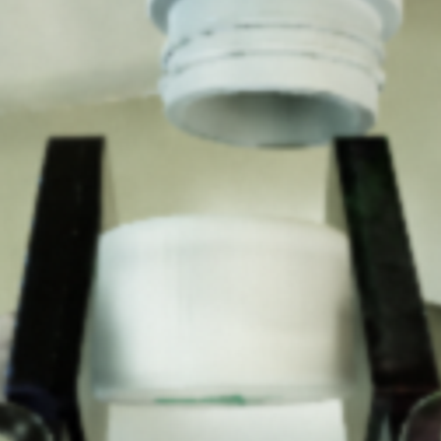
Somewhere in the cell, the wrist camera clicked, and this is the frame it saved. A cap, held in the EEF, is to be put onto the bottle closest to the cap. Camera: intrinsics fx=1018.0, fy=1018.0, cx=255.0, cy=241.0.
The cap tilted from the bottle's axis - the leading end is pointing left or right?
Left
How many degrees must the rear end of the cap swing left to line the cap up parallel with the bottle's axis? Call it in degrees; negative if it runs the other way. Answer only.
4
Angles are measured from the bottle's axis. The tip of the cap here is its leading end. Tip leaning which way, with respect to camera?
Away from the camera.
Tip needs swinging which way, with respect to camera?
Toward the camera.
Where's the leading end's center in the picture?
(222, 244)
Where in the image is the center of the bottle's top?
(270, 121)
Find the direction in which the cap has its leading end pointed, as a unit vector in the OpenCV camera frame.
[-0.02, -0.97, 0.23]
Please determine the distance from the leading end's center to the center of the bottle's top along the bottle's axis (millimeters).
15.9
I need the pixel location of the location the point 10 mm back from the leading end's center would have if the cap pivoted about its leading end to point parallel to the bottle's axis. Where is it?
(217, 333)
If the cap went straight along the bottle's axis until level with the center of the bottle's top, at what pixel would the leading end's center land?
(229, 109)
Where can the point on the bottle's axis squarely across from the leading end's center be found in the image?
(264, 252)
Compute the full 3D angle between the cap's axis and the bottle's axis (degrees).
5
